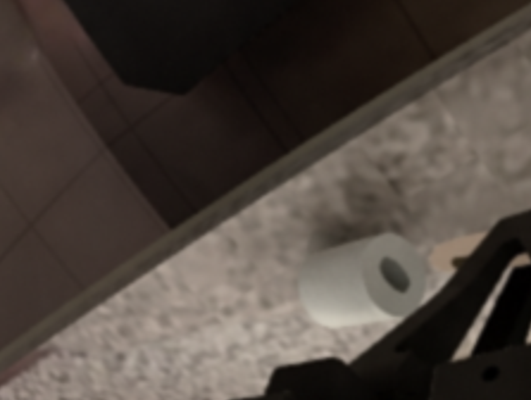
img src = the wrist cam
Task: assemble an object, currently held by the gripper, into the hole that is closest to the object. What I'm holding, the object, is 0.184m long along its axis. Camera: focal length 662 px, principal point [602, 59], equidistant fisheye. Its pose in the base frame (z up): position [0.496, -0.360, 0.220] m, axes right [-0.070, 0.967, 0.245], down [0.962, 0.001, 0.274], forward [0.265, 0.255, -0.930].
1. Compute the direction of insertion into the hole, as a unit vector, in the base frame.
[0.51, -0.70, -0.50]
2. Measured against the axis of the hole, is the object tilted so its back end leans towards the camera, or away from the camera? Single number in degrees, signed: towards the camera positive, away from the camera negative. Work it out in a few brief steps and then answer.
If it were straight, the object would be seen about 46° from end-on
It's seen about 56° from end-on
Its back end leans 56 - 46 = 10° away from the camera, so its leading end points towards the camera
Final answer: -10
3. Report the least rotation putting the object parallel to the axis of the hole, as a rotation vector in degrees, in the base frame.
[7, 0, 8]
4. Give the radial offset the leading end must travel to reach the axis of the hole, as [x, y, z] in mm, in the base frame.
[1.4, 0.6, 0.5]
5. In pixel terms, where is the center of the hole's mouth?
[395, 275]
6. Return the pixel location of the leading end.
[433, 260]
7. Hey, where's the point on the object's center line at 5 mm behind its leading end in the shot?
[446, 258]
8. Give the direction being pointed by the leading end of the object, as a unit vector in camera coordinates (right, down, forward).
[-0.92, 0.28, 0.28]
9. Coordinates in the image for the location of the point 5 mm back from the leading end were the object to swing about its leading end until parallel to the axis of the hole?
[445, 257]
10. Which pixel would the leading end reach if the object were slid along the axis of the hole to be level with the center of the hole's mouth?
[392, 270]
